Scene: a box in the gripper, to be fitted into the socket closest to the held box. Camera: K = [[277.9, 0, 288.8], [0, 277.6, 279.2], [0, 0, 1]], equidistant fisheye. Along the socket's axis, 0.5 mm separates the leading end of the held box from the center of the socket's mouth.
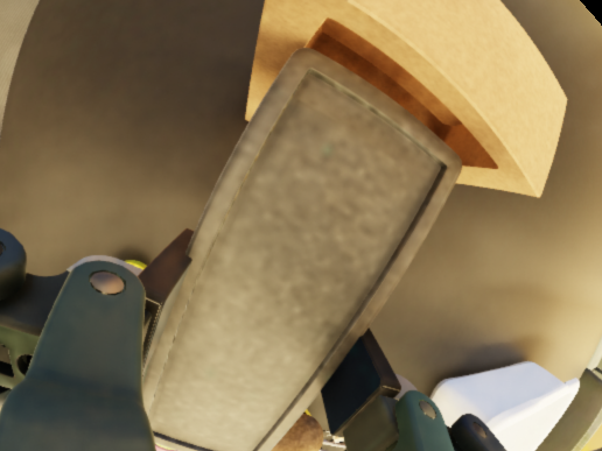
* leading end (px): (370, 111)
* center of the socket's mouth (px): (394, 106)
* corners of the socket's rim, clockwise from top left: (323, 13), (500, 169), (428, 164), (291, 67)
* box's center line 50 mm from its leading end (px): (282, 271)
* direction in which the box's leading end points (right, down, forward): [0.47, -0.85, -0.24]
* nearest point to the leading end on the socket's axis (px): (394, 107)
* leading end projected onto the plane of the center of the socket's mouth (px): (371, 110)
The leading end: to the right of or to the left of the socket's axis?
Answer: left
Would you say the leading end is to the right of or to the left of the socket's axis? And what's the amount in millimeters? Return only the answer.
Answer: left, 5 mm
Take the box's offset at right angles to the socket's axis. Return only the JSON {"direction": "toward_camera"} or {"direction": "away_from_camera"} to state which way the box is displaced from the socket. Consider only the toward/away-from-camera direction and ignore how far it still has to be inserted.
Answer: {"direction": "away_from_camera"}
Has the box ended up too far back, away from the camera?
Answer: Yes
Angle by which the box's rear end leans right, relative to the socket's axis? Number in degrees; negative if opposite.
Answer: 1
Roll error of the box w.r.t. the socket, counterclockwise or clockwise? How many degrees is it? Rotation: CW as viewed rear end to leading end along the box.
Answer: counterclockwise, 3°
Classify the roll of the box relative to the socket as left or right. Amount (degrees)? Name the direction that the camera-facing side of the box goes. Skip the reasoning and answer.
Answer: left, 3°
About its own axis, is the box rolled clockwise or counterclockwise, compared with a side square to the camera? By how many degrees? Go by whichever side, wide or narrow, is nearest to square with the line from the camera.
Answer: clockwise, 14°
